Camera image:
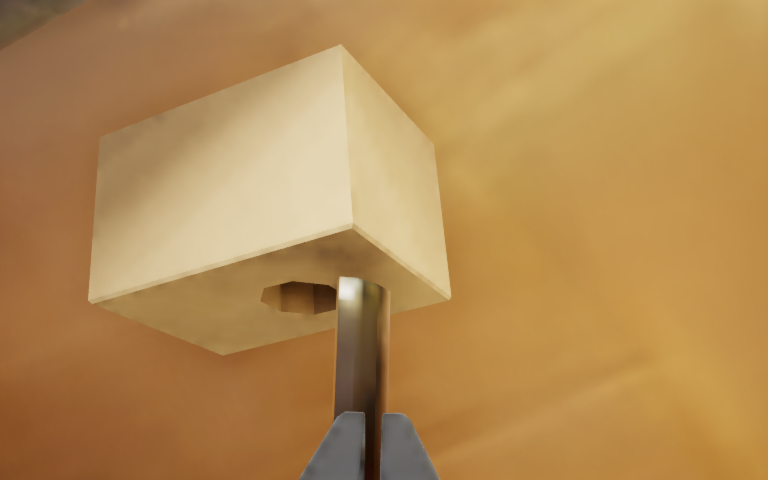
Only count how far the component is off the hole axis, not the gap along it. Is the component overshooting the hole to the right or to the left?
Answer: right
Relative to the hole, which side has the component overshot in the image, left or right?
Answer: Right
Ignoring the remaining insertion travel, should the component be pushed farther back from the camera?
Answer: Yes.
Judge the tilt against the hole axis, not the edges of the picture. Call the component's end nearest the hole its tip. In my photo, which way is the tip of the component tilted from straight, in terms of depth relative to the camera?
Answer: Toward the camera
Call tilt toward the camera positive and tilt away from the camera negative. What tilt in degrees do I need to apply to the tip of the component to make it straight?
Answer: -6.7°
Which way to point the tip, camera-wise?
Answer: Away from the camera.
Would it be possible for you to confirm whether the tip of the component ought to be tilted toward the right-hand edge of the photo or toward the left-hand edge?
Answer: It ought to be tilted toward the left-hand edge.
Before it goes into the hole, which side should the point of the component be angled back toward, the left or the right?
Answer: It should be angled back toward the left.
